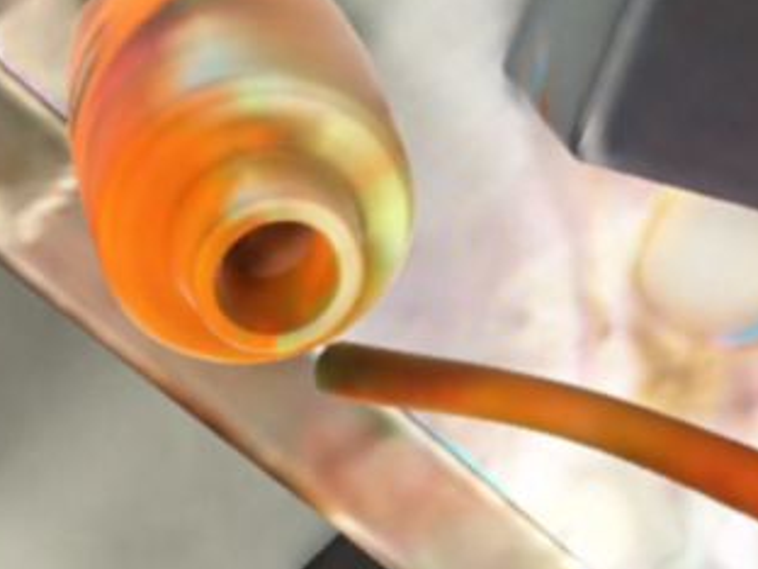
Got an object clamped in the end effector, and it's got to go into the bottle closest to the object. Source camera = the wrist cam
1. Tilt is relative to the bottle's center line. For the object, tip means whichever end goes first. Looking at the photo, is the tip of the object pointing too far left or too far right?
It's pointing too far left.

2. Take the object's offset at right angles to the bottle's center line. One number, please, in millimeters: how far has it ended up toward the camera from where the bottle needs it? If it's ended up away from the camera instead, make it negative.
-8.5 mm

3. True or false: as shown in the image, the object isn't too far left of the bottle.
True

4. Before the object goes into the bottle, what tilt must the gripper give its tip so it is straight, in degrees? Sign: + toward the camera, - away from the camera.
+3°

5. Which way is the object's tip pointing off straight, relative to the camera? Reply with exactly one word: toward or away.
away
